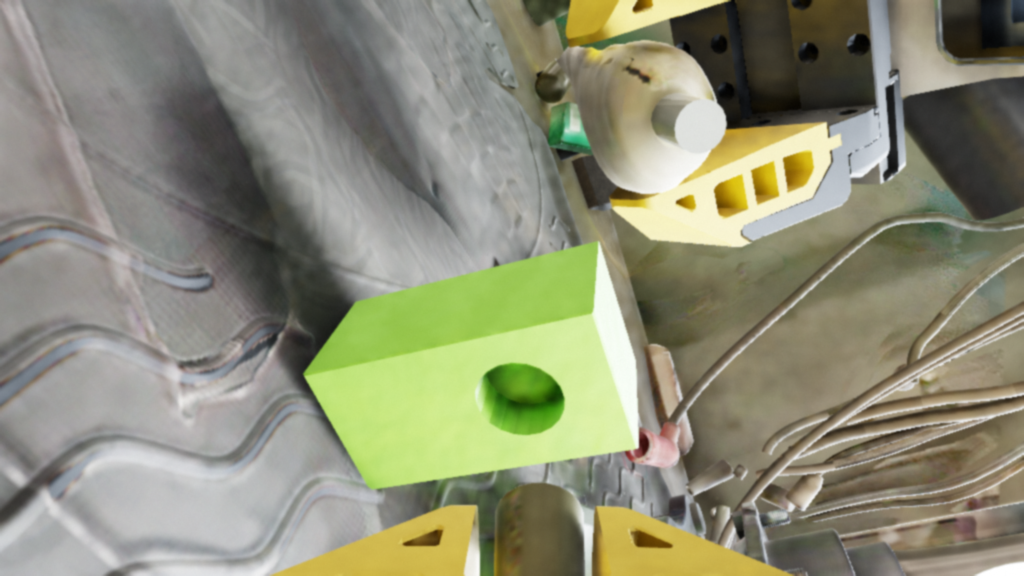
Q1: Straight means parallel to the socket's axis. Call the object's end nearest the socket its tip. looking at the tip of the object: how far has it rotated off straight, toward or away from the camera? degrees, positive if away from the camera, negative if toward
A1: +3°

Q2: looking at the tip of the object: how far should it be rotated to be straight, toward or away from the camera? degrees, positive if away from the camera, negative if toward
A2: -3°

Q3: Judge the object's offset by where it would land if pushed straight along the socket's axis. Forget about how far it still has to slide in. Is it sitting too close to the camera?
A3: Yes

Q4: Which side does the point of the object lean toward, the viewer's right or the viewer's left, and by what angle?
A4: The viewer's left, 6°

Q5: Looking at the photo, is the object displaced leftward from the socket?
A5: No

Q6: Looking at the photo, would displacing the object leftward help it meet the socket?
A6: Yes
